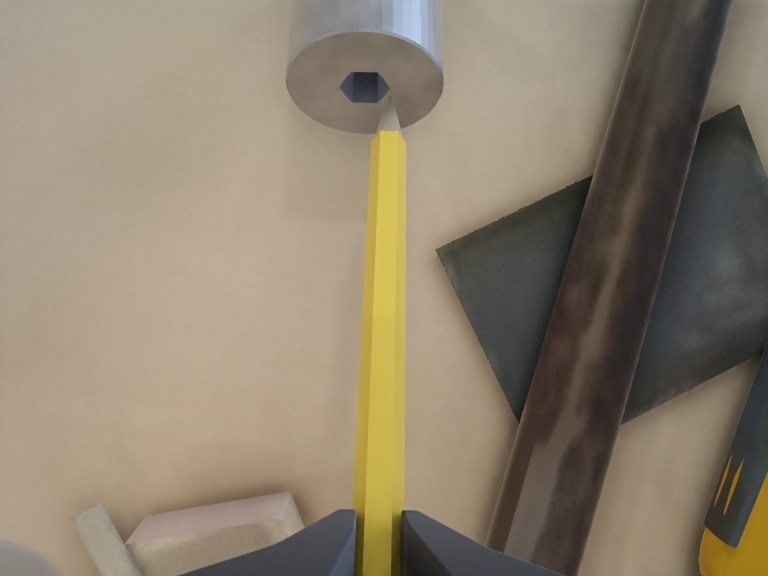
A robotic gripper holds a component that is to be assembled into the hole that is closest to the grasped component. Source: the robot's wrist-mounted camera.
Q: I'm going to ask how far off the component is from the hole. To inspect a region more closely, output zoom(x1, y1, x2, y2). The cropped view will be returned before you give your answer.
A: zoom(290, 20, 490, 220)
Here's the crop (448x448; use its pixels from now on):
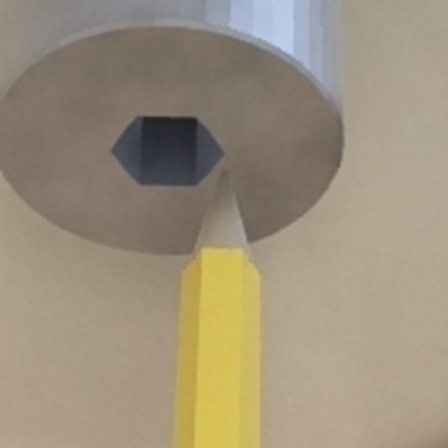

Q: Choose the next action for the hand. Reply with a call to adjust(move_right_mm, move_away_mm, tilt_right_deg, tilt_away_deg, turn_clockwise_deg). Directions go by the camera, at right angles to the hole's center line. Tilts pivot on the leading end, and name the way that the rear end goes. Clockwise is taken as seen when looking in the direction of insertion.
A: adjust(-6.1, 0.3, 1, 14, 0)

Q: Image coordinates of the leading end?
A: (224, 173)

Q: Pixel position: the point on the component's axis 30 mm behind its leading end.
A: (218, 374)

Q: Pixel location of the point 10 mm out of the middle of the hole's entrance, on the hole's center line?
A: (164, 230)

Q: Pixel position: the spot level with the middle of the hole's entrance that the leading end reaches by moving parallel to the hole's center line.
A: (224, 151)
